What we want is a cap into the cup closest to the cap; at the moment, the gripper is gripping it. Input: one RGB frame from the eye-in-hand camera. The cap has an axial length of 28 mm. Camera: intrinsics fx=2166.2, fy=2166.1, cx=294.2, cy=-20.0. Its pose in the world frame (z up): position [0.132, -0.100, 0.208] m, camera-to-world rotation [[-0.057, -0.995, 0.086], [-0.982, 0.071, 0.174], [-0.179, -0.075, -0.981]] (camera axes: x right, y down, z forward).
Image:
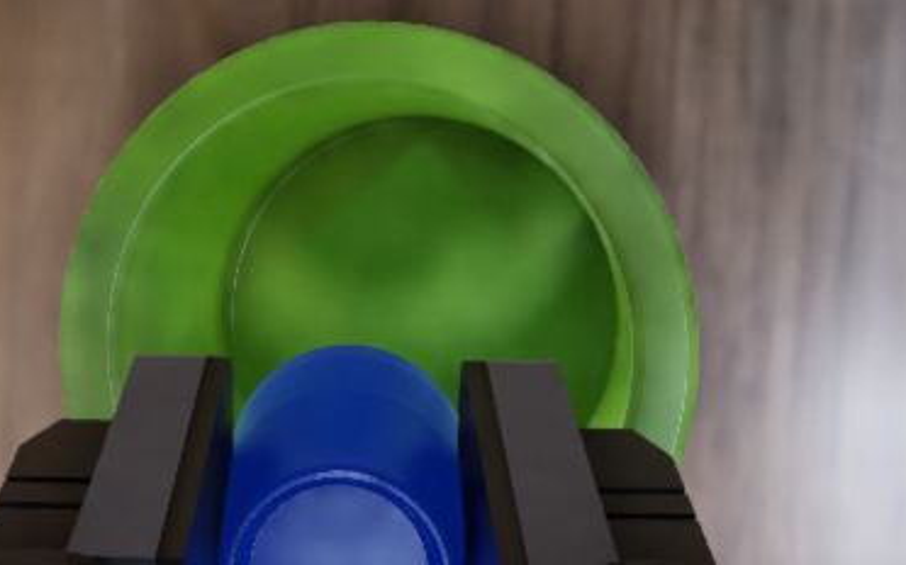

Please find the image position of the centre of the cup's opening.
(369, 344)

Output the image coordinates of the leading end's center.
(349, 459)

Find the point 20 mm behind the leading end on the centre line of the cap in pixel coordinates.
(341, 543)

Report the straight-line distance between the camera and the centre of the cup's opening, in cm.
17.5 cm

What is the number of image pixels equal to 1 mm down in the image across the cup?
12.7

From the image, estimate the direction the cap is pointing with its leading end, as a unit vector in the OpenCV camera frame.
[0.05, -0.07, 1.00]

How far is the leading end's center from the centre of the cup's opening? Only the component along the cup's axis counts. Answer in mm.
Hard to tell from nearly end-on: roughly 0 to 8 mm. A look from the side would help.

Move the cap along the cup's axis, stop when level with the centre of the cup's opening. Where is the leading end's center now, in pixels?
(354, 454)

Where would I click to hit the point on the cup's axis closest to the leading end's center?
(364, 347)

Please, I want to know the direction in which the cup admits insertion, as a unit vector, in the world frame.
[0.00, 0.00, -1.00]

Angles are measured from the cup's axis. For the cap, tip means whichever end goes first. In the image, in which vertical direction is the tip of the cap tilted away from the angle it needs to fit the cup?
Up

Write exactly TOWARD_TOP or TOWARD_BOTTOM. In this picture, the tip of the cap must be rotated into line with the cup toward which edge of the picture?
TOWARD_BOTTOM

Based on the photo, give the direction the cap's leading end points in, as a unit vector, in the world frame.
[0.15, 0.12, -0.98]

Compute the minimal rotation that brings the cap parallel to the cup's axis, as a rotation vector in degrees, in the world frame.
[-7, 9, 0]

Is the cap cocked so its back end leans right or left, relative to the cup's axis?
right

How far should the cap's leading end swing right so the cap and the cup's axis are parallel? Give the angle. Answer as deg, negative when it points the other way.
7

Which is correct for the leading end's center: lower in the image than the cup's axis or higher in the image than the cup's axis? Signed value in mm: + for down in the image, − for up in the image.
8.7

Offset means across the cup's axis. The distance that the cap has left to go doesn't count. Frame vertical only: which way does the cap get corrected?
Toward the top

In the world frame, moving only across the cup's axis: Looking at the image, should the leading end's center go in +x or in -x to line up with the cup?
+x

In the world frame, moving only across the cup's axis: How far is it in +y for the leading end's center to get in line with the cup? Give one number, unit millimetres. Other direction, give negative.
-1.7

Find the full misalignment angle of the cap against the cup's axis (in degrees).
11 degrees
